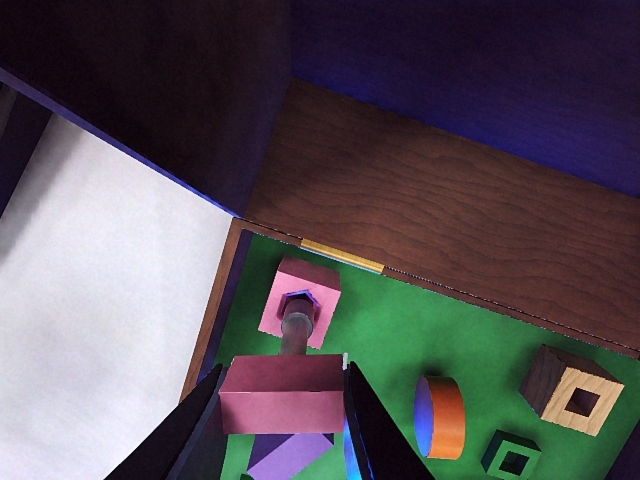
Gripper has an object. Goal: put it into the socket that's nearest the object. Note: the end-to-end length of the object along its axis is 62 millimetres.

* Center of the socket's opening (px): [299, 311]
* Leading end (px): [299, 312]
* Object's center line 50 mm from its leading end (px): [287, 385]
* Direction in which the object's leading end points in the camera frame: [0.02, -0.21, 0.98]
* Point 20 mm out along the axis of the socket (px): [294, 334]
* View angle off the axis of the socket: 23°
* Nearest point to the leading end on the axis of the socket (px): [298, 312]
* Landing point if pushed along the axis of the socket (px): [299, 311]
